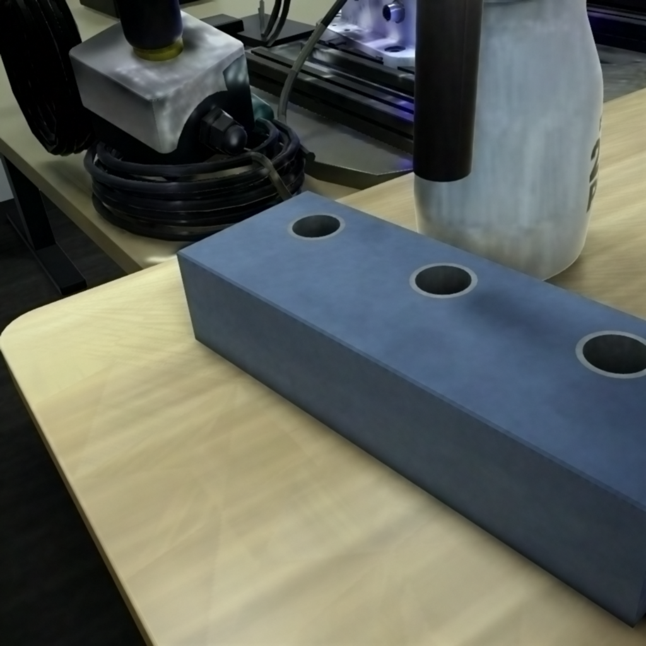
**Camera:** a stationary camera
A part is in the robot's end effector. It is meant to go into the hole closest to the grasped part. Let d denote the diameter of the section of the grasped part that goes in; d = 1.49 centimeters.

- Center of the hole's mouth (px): [443, 279]
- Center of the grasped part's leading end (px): [442, 171]
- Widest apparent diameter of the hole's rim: 57 px
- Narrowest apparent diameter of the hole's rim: 29 px
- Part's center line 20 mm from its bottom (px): [445, 93]
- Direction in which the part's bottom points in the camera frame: [0.04, 0.83, 0.56]
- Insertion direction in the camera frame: [0.09, 0.82, 0.56]
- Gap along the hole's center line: 32 mm
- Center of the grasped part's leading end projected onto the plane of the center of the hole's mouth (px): [442, 279]
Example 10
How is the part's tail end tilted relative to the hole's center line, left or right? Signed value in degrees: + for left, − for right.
-3
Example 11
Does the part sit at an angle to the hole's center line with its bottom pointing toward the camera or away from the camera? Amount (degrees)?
1° toward
